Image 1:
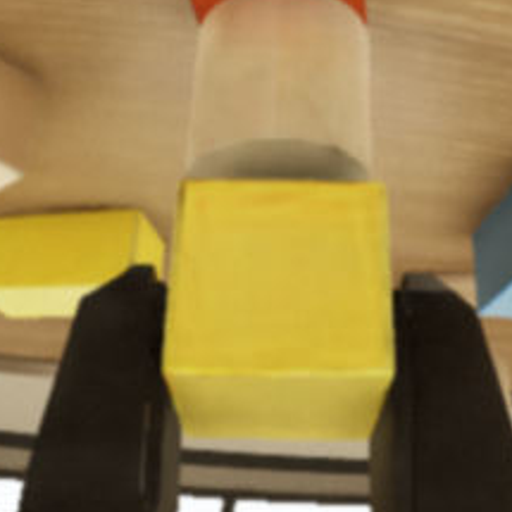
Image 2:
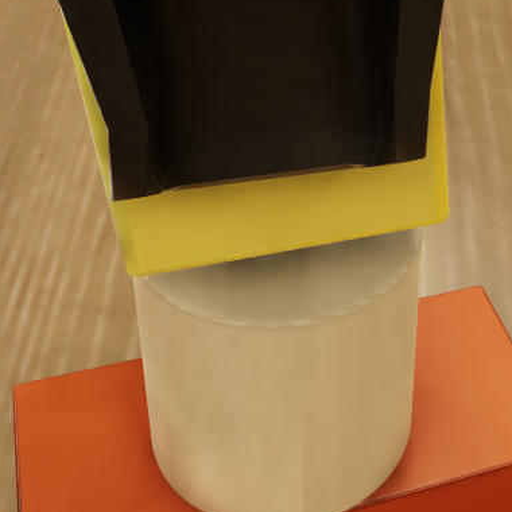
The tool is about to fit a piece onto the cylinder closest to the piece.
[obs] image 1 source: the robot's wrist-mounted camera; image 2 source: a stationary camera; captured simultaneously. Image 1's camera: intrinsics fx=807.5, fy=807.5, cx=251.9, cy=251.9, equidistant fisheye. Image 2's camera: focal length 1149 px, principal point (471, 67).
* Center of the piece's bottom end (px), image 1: (281, 231)
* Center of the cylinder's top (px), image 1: (278, 187)
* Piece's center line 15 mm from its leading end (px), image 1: (280, 319)
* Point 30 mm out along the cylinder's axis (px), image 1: (271, 371)
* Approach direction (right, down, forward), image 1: [0.05, -0.91, 0.41]
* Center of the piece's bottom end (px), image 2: (278, 158)
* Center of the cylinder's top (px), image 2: (278, 220)
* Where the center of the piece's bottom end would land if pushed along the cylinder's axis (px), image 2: (279, 216)
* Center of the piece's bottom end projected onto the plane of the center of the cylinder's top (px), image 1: (282, 188)
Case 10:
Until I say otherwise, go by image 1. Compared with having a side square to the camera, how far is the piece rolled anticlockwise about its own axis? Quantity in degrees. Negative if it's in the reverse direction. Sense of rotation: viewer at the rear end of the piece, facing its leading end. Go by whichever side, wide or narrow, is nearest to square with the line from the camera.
0
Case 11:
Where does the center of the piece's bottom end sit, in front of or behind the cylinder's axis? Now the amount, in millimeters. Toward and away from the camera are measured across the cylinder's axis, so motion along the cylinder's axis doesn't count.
0.1 mm behind
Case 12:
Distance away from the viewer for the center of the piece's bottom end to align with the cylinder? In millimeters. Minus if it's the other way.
-0.1
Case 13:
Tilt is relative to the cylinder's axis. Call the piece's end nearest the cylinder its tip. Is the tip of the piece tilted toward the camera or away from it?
away
